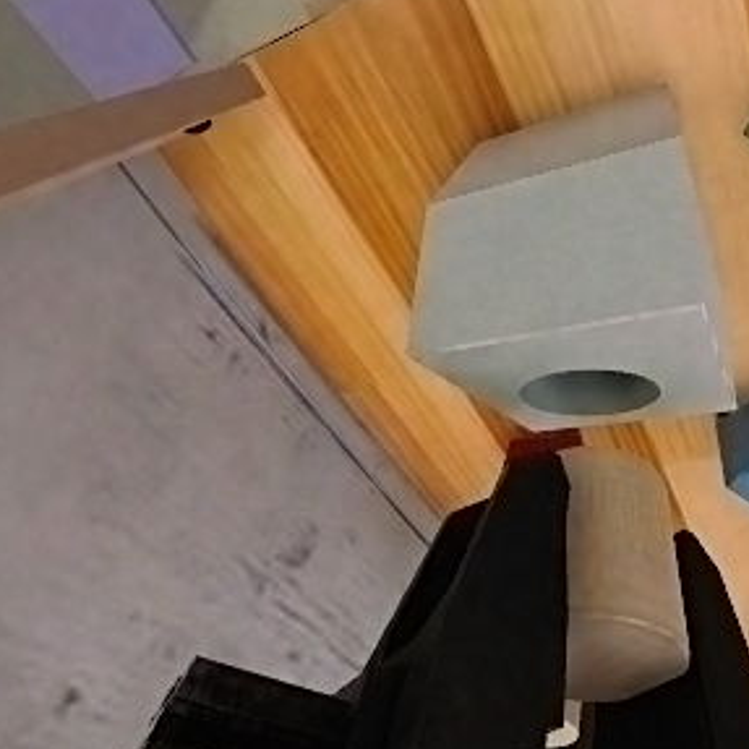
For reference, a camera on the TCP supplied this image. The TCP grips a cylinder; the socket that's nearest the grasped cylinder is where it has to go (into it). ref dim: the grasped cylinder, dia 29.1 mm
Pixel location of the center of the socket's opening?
x=589, y=395

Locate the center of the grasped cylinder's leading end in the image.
x=591, y=494

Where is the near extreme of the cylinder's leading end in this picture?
x=590, y=443

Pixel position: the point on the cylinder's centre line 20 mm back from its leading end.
x=591, y=597

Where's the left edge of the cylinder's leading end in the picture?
x=517, y=494

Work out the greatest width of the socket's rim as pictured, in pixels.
142

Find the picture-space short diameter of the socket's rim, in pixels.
46

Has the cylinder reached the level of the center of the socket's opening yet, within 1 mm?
no

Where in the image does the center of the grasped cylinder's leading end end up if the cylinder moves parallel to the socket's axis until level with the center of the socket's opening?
x=589, y=395

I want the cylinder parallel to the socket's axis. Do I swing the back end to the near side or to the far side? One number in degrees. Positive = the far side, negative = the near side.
28

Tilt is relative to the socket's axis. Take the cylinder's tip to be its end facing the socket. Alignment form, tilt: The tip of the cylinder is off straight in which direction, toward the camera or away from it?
The tip is off straight by 28° away from the camera.

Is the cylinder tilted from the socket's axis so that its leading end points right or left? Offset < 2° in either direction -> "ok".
ok

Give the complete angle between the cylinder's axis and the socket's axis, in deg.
28
